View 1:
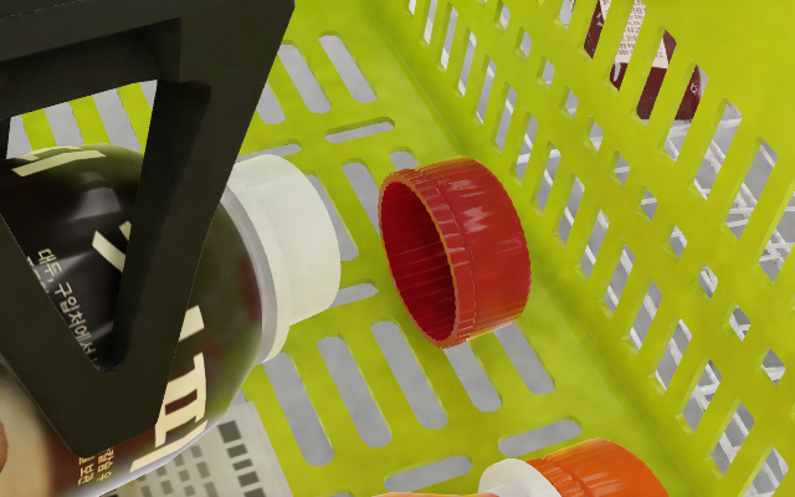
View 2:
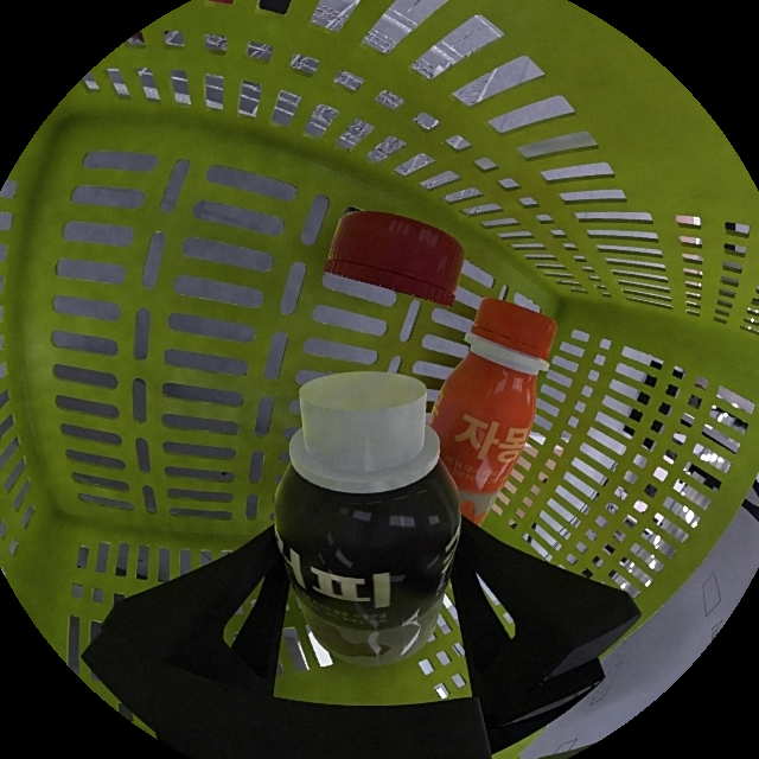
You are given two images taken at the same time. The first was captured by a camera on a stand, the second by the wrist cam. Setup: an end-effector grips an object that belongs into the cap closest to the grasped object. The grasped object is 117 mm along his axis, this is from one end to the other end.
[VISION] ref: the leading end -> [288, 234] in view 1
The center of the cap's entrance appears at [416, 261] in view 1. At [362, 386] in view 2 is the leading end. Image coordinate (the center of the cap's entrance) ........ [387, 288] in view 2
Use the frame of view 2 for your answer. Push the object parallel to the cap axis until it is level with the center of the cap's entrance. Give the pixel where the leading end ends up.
[390, 288]

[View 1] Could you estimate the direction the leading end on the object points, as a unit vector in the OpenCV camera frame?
[0.76, -0.32, 0.57]

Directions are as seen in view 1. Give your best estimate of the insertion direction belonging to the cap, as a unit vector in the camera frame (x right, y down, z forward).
[0.90, -0.28, 0.33]

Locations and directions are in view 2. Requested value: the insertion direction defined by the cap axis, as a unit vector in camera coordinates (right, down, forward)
[0.26, -0.92, -0.29]

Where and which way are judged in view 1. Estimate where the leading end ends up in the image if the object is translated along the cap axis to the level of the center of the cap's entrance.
[407, 199]

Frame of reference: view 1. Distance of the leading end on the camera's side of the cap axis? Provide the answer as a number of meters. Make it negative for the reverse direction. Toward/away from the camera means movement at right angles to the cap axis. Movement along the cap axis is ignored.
+0.0057

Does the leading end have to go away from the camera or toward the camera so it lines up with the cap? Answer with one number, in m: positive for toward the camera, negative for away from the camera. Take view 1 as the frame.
-0.0057

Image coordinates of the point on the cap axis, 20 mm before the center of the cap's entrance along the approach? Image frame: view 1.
[331, 288]

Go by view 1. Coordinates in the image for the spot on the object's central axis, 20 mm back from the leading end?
[205, 267]

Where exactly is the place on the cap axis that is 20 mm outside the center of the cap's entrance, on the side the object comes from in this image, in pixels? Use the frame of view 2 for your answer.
[370, 351]

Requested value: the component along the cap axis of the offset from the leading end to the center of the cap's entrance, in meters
0.0269

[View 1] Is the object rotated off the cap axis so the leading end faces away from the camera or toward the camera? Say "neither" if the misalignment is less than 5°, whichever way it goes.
Away

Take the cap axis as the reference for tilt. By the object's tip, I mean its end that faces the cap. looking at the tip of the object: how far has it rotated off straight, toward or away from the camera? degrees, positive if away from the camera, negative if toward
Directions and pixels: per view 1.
+15°

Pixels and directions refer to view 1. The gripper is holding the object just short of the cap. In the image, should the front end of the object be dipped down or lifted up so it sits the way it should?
down

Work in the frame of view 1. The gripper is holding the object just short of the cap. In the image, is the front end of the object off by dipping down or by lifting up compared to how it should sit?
up

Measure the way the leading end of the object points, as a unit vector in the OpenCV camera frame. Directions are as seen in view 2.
[-0.01, -0.96, -0.27]

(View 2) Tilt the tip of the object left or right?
Right

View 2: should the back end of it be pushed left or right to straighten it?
left
